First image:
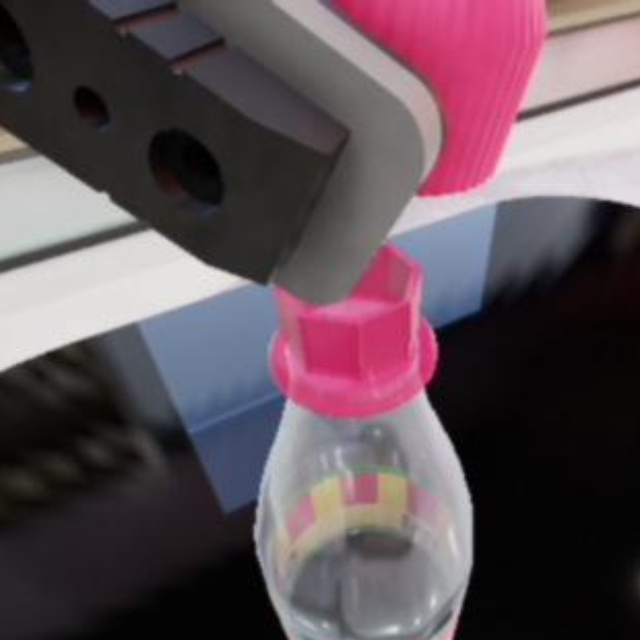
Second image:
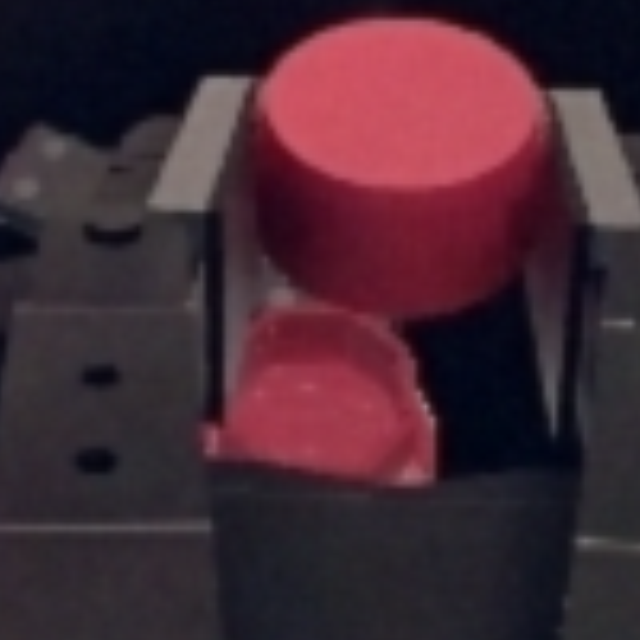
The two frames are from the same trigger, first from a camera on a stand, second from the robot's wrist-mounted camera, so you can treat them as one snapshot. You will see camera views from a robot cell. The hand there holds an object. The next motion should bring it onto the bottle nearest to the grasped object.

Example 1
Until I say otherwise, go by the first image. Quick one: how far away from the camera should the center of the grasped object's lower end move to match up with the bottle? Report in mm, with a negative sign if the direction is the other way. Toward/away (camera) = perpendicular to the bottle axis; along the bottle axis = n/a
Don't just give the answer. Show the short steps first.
The first image: bottom at (371, 128), bottle at (347, 276)
The second image: bottom at (396, 214), bottle at (317, 387)
Let g be the gap along the axis, d the offset away from the first image's camera, and s the offset to the right in the first image
s ≈ 4.2 mm
In the first image it looks 16.4 mm out along the axis: 0.82 g + 0.57 d - 0.02 s = 16.4
In the second image it looks 6.9 mm across the axis (right is positive): -0.92 d - 0.4 s = 6.9
Solving: g = 26.6 mm, d = -9.3 mm
=> +9.3

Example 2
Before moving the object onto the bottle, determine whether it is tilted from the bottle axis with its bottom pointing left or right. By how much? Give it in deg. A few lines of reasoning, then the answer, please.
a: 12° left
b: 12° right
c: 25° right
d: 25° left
Bottom at (371, 128)
10 mm back along its center line: (388, 26)
If it were straight, that would be at (368, 24)
The difference has a component of 20.1 px right
At about 9.88 px/mm, that's 20.1 / 9.88 = 2.0 mm
Its tail end leans asin(2.0 / 10) = 12° that way, so its bottom points left
=> a

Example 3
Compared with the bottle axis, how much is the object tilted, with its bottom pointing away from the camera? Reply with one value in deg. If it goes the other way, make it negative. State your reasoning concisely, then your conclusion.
If it were straight, the object would be seen about 70° from end-on
It's seen about 69° from end-on
Its tail end leans 70 - 69 = 1° towards the camera, so its bottom points away from the camera
=> +1
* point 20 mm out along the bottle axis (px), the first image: (339, 153)
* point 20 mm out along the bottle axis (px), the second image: (324, 300)
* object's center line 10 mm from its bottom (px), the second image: (399, 143)
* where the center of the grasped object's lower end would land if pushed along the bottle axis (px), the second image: (378, 338)
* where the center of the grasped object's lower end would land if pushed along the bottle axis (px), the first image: (375, 310)

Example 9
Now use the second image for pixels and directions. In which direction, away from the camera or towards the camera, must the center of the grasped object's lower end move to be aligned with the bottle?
towards

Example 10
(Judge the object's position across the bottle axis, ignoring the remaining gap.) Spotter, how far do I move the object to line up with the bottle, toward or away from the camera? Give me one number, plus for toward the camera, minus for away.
+7.8 mm

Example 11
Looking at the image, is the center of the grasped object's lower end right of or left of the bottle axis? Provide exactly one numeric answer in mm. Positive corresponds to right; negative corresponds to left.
+6.6

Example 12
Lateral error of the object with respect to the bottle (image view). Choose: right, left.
Right
